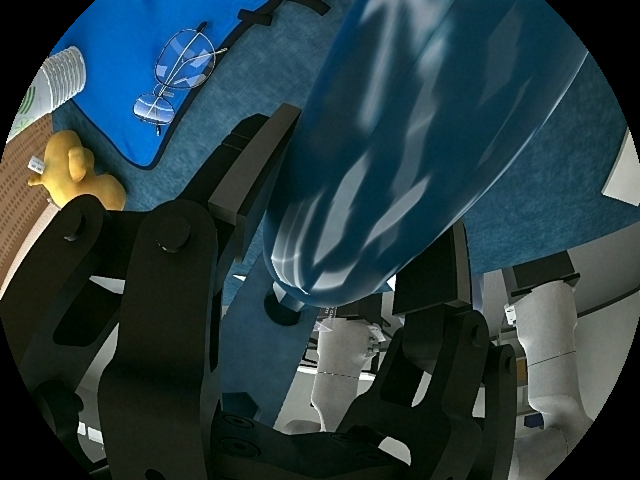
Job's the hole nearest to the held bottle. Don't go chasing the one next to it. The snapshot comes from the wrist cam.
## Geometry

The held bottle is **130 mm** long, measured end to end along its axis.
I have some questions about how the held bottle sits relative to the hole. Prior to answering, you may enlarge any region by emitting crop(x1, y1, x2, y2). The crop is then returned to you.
crop(210, 140, 430, 360)
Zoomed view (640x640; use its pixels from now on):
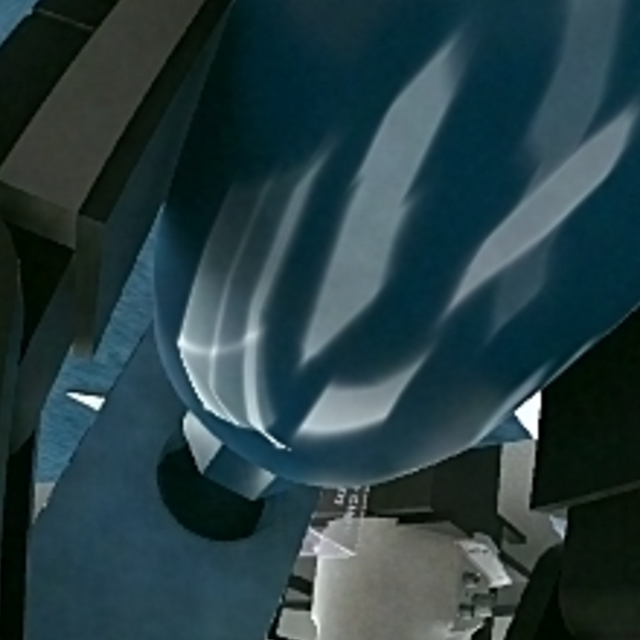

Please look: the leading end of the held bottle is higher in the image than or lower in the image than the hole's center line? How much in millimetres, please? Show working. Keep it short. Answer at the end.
Leading end at x=250, y=433, hole at x=224, y=474
Gap along the axis ≈ 12.2 mm
Pushed straight in, it lands at x=233, y=457
Its miss has a component of 18.4 px up in the image
Scale that way ≈ 5.63 px/mm
Offset = 18.4 / 5.63 = 3.3 mm
Answer: higher, 3.3 mm

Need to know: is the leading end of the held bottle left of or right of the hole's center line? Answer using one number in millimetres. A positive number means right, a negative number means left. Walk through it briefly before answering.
Leading end at x=250, y=433, hole at x=224, y=474
Gap along the axis ≈ 12.2 mm
Pushed straight in, it lands at x=233, y=457
Its miss has a component of 7.9 px right
Scale that way ≈ 5.88 px/mm
Offset = 7.9 / 5.88 = 1.3 mm
Answer: 1.3

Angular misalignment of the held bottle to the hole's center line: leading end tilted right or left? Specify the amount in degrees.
left, 3°

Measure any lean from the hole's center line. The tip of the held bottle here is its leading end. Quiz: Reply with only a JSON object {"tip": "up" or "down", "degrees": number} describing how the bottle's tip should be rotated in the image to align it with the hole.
{"tip": "up", "degrees": 5}
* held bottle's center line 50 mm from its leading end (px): x=405, y=213
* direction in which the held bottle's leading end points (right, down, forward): [-0.37, 0.58, 0.72]
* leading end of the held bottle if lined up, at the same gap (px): x=241, y=452
